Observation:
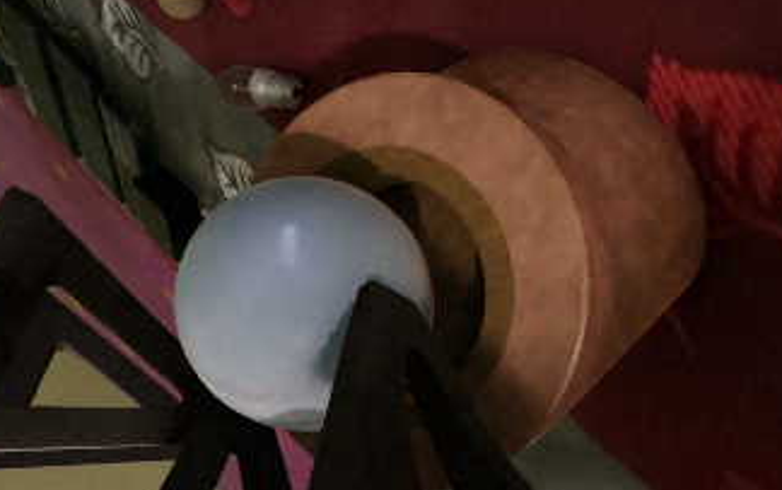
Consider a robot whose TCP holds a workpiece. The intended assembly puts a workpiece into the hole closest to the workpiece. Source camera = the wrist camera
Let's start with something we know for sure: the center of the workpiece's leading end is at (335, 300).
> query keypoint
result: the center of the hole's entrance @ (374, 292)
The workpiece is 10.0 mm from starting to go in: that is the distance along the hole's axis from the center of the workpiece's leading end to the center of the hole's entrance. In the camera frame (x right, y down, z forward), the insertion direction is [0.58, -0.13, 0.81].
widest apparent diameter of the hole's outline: 232 px
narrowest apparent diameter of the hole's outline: 198 px
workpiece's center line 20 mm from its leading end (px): (283, 308)
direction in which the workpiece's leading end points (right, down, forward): [0.58, -0.16, 0.80]
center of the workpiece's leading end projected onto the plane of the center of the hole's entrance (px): (358, 298)
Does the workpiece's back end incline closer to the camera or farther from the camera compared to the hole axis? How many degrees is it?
0°
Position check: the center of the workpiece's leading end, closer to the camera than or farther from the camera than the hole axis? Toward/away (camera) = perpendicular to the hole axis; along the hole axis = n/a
farther
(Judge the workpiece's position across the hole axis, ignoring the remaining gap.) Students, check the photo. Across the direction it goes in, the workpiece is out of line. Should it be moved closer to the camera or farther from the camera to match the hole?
Closer
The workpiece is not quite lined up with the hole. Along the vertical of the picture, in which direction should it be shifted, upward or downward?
Upward
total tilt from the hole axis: 1°
